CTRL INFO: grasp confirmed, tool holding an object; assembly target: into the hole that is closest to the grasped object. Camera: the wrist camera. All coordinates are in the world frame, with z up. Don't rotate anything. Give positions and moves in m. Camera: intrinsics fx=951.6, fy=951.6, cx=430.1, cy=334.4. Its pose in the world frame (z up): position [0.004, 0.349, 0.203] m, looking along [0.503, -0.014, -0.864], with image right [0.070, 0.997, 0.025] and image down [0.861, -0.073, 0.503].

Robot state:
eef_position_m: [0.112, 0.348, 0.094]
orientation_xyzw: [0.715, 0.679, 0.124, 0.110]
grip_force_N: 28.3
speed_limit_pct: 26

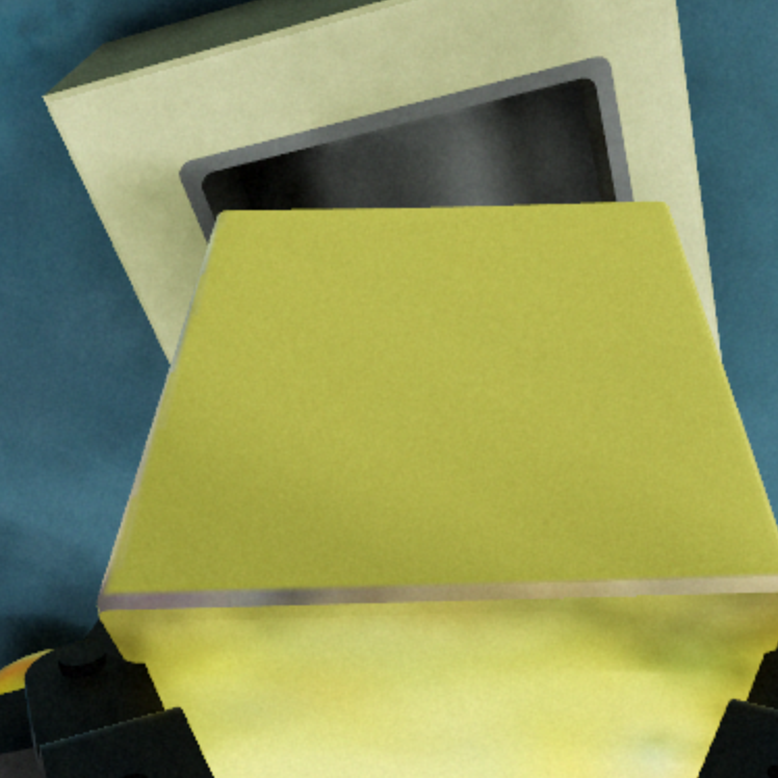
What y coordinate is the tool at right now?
0.348 m

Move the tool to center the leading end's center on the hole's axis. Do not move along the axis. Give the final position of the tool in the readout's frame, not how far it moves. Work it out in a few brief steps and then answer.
Now at [0.112, 0.348, 0.094]
Move by [-0.003, 0.000, 0.000]
x: 0.112 - 0.003 = 0.109
y: 0.348 + 0.000 = 0.348
z: 0.094 + 0.000 = 0.094
Answer: [0.109, 0.348, 0.094]

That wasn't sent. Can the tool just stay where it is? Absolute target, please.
[0.112, 0.348, 0.094]
